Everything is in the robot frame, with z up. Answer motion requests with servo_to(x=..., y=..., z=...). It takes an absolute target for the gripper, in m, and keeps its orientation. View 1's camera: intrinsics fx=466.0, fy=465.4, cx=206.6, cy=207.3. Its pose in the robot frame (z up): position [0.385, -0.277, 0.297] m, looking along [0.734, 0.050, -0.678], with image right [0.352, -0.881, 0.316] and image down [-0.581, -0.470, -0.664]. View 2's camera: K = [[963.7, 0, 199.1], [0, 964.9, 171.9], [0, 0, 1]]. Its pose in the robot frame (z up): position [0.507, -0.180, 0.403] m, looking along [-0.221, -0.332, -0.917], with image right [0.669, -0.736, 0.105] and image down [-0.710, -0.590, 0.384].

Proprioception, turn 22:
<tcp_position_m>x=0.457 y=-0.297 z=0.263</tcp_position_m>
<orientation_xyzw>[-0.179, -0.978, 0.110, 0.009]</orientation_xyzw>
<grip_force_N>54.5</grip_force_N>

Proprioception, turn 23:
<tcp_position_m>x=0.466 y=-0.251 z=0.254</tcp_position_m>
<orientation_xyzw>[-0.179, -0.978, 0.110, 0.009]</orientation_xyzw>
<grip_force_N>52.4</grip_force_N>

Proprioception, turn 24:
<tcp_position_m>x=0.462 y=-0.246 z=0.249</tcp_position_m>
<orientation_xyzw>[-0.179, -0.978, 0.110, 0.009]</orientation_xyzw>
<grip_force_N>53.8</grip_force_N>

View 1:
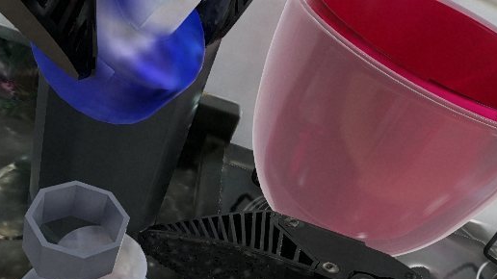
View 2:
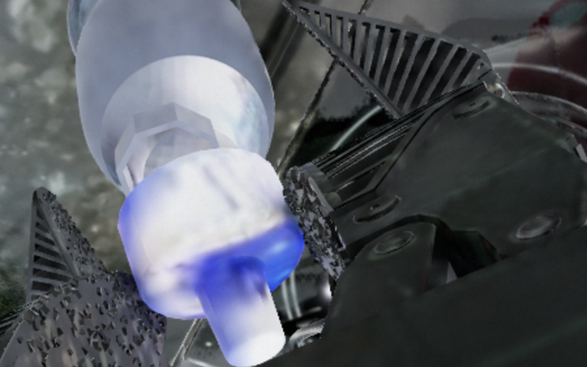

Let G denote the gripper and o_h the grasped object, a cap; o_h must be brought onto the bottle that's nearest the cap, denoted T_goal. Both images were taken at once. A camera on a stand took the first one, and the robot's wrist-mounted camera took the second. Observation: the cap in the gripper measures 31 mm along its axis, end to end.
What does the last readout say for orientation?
[-0.179, -0.978, 0.110, 0.009]

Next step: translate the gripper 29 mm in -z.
servo_to(x=0.462, y=-0.246, z=0.220)

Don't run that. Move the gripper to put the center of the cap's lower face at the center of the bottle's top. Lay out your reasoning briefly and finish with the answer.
Now at x=0.462 y=-0.246 z=0.249
Move by x=-0.008 y=-0.006 z=-0.038
x: 0.462 - 0.008 = 0.454
y: -0.246 - 0.006 = -0.252
z: 0.249 - 0.038 = 0.211
=> servo_to(x=0.454, y=-0.252, z=0.211)
